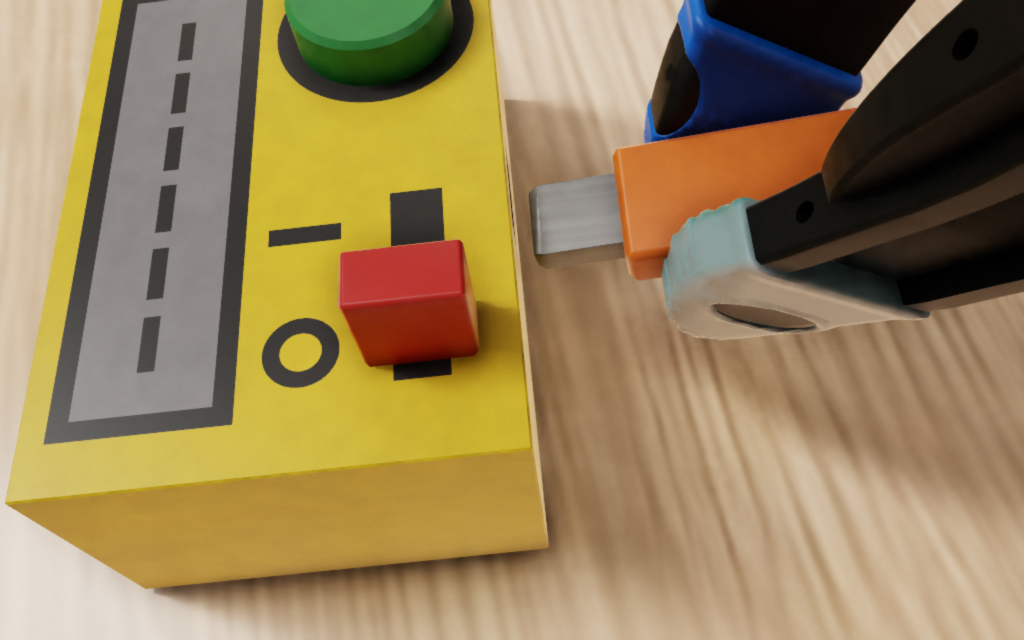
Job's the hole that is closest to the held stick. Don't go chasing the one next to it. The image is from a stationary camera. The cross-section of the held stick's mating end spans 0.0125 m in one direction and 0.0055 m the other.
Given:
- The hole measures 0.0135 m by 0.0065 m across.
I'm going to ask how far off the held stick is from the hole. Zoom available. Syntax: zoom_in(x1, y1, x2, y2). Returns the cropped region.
zoom_in(400, 30, 810, 440)
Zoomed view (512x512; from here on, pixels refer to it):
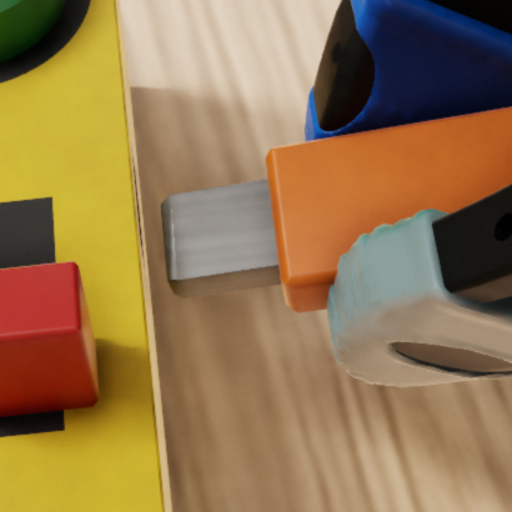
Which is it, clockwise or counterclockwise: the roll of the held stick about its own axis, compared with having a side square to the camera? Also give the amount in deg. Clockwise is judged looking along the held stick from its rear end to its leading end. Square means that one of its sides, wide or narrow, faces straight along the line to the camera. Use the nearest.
clockwise, 27.0 degrees
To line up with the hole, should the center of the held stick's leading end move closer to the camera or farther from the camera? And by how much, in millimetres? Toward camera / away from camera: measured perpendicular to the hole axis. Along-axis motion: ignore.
Hard to tell from this view: probably between 10.0 mm closer and 18.0 mm farther. I'd look again from closer, or from another side.
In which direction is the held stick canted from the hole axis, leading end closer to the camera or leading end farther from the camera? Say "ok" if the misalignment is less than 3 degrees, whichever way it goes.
farther
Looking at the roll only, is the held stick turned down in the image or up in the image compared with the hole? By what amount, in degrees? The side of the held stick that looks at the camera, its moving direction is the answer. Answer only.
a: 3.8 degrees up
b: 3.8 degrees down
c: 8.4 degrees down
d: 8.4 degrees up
c
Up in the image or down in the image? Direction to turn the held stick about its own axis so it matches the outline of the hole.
up
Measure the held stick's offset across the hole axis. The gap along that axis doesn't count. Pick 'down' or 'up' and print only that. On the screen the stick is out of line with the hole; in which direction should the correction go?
up
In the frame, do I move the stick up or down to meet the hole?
up
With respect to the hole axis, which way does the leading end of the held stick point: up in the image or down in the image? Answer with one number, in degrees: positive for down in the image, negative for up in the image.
2.6
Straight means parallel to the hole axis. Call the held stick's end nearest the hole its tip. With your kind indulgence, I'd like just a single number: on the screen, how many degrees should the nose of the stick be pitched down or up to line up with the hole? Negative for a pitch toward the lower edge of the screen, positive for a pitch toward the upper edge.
+2.6°
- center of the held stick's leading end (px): (166, 248)
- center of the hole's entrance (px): (137, 205)
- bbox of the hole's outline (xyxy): [131, 144, 144, 265]
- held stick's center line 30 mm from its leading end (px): (404, 211)
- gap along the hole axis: 3.2 mm
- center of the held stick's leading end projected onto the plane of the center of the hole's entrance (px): (141, 251)
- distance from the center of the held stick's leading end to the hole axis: 11.8 mm
